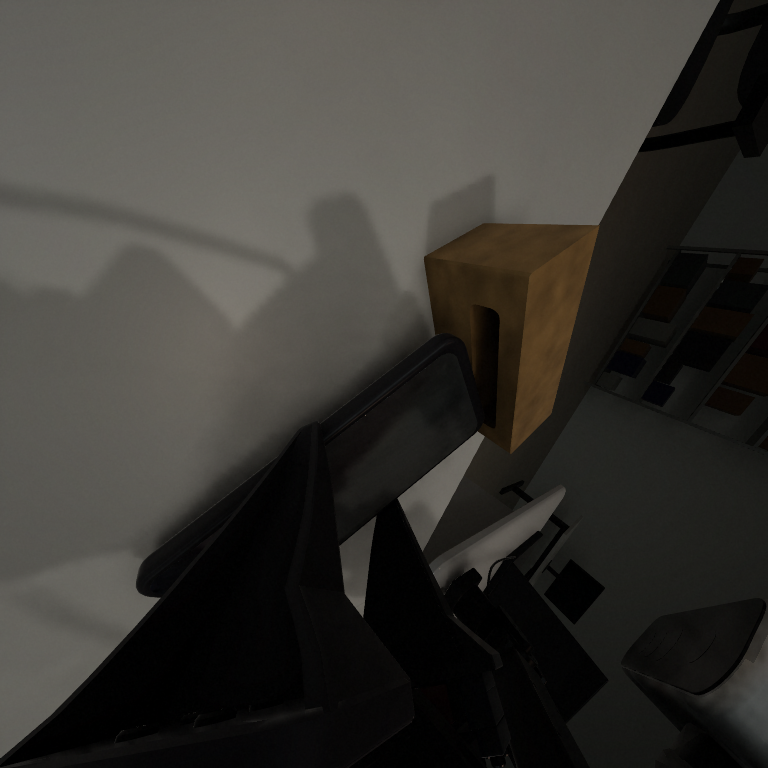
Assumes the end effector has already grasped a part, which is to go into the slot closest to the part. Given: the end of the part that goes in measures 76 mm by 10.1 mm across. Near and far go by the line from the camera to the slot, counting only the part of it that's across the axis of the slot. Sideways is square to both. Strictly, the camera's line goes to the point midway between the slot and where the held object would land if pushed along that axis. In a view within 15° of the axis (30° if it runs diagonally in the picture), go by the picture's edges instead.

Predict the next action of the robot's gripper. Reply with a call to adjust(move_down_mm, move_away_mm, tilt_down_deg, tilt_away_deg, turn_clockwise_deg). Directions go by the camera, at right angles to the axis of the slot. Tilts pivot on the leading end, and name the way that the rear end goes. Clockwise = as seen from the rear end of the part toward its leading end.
adjust(2.2, -0.5, 0, -12, 1)
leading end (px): (472, 381)
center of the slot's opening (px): (484, 376)
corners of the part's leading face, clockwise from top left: (452, 331), (466, 338), (487, 419), (476, 410)
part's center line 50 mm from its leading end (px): (396, 441)
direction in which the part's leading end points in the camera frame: [0.79, -0.61, 0.09]
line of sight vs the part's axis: 70°
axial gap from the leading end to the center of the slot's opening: 6.9 mm
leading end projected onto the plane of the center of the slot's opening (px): (481, 373)
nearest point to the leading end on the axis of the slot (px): (475, 383)
